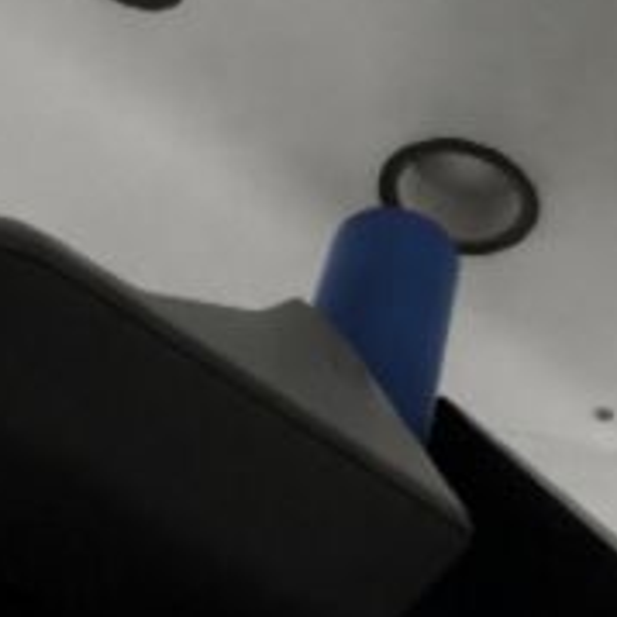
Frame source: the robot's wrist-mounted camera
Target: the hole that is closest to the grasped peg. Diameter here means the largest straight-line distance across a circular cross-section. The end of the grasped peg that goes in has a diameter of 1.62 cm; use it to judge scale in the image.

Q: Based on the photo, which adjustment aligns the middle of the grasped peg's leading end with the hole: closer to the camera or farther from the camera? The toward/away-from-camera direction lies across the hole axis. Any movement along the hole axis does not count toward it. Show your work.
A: Leading end at (395, 258), hole at (458, 199)
Gap along the axis ≈ 15.8 mm
Pushed straight in, it lands at (421, 169)
Its miss has a component of 19.8 px closer to the camera
Scale that way ≈ 5.32 px/mm
Offset = 19.8 / 5.32 = 3.7 mm
Answer: Farther

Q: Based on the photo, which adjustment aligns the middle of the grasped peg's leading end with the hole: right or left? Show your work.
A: Leading end at (395, 258), hole at (458, 199)
Gap along the axis ≈ 15.8 mm
Pushed straight in, it lands at (421, 169)
Its miss has a component of 43.4 px left
Scale that way ≈ 7.61 px/mm
Offset = 43.4 / 7.61 = 5.7 mm
Answer: Right

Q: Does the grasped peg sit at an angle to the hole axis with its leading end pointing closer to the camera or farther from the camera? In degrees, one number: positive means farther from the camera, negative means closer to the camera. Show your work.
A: If it were straight, the grasped peg would be seen about 50° from end-on
It's seen about 39° from end-on
Its rear end leans 50 - 39 = 11° closer to the camera, so its leading end points farther from the camera
Answer: 11

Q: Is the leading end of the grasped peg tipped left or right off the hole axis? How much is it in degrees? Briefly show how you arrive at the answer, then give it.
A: Leading end at (395, 258)
10 mm back along its center line: (381, 310)
If it were straight, that would be at (378, 320)
The difference has a component of 1.1 px right
At about 8.64 px/mm, that's 1.1 / 8.64 = 0.1 mm
Its rear end leans asin(0.1 / 10) = 1° that way, so its leading end points left
Answer: Left, 1°
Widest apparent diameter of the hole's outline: 126 px
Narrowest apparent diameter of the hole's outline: 87 px
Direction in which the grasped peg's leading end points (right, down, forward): [0.11, -0.64, 0.76]
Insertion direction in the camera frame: [0.17, -0.76, 0.63]
